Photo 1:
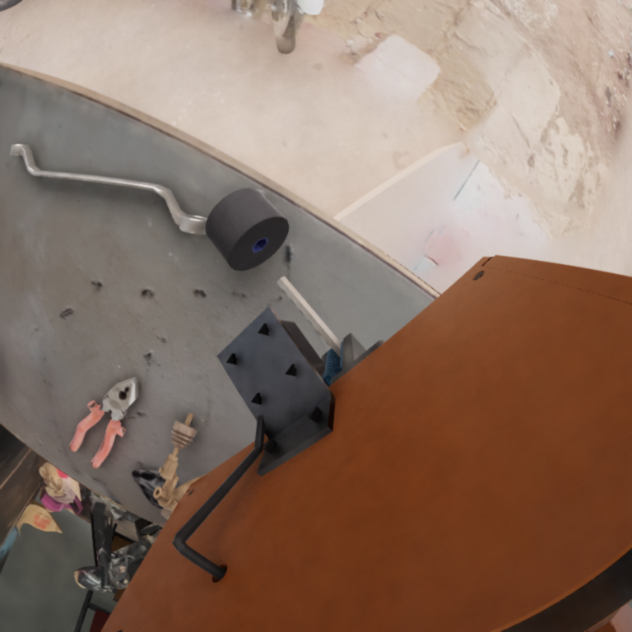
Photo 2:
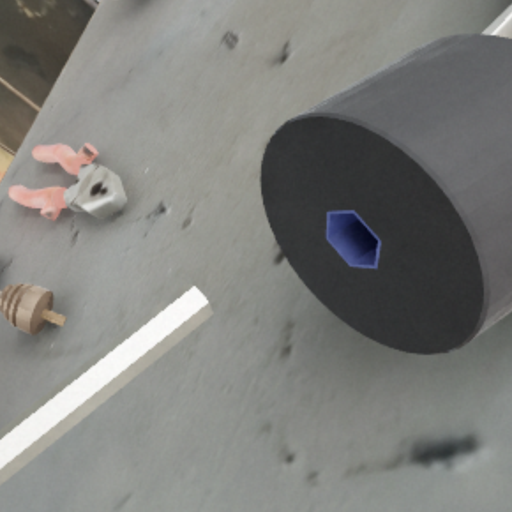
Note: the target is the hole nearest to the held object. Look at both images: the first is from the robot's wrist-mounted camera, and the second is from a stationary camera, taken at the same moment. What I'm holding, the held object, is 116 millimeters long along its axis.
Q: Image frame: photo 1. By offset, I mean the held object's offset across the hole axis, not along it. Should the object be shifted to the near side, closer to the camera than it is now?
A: No
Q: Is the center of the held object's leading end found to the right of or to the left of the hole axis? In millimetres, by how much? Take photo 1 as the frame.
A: 4.4 mm left
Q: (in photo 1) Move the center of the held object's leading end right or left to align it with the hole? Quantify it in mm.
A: 4.4 mm right
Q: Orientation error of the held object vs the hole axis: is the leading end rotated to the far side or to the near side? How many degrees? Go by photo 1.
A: 9 deg to the near side
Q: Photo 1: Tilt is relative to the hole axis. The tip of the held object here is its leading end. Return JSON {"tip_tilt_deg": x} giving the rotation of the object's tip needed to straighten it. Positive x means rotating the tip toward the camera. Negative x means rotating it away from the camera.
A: {"tip_tilt_deg": -9}
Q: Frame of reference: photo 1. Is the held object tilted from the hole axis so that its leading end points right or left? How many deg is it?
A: 1 deg left
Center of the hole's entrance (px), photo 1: (260, 245)
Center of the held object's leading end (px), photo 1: (280, 279)
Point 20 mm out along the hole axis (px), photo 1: (277, 265)
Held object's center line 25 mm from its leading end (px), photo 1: (306, 309)
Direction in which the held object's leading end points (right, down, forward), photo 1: [-0.65, -0.76, 0.06]
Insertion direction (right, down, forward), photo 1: [-0.63, -0.75, 0.22]
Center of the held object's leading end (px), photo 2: (199, 298)
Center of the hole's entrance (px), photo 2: (351, 239)
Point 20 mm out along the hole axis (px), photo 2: (266, 294)
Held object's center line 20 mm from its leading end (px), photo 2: (111, 369)
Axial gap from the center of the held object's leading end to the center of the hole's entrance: 30.4 mm
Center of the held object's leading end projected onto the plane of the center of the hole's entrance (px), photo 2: (331, 215)
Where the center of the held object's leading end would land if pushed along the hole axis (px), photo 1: (253, 247)
